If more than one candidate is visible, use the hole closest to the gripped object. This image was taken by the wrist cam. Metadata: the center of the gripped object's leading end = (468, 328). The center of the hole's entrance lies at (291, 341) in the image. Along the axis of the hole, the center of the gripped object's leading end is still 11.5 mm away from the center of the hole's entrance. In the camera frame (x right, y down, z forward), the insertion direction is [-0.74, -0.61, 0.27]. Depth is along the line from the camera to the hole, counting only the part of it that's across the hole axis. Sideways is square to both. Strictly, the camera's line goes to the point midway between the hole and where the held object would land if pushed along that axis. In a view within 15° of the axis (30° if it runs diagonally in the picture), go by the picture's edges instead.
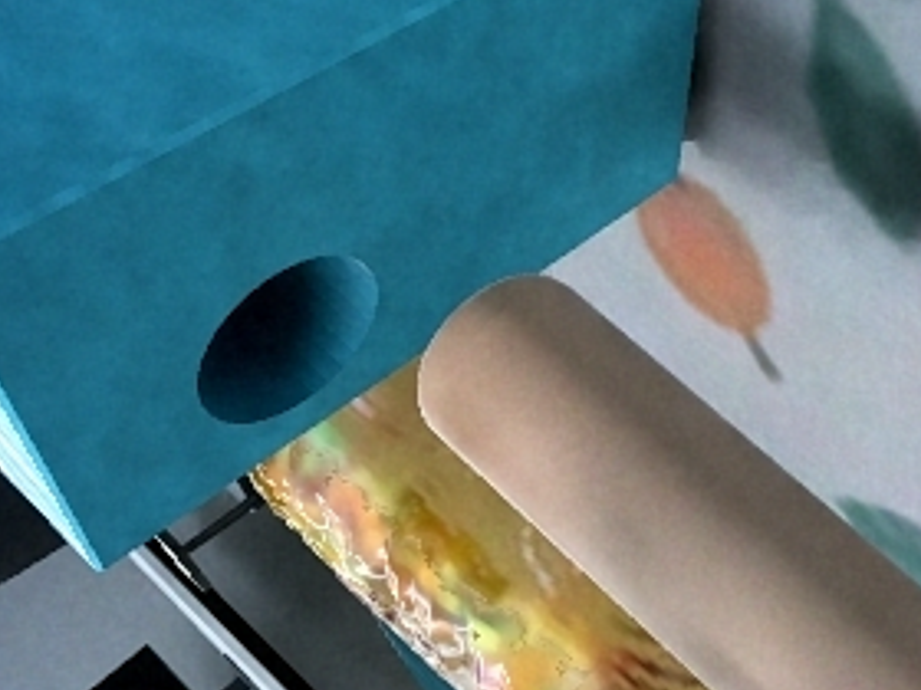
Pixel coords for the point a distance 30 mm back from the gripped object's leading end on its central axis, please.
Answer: (736, 566)

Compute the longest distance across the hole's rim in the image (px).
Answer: 216 px

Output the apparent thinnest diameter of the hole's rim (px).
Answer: 118 px

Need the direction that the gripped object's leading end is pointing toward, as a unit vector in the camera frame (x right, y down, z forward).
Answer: [-0.74, -0.61, 0.29]

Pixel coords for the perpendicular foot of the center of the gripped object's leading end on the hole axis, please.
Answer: (383, 426)

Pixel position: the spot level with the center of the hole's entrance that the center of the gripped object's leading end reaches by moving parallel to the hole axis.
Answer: (375, 246)

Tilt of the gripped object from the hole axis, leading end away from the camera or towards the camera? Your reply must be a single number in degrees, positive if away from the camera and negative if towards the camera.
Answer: 1

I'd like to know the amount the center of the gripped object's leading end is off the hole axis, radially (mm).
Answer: 10 mm
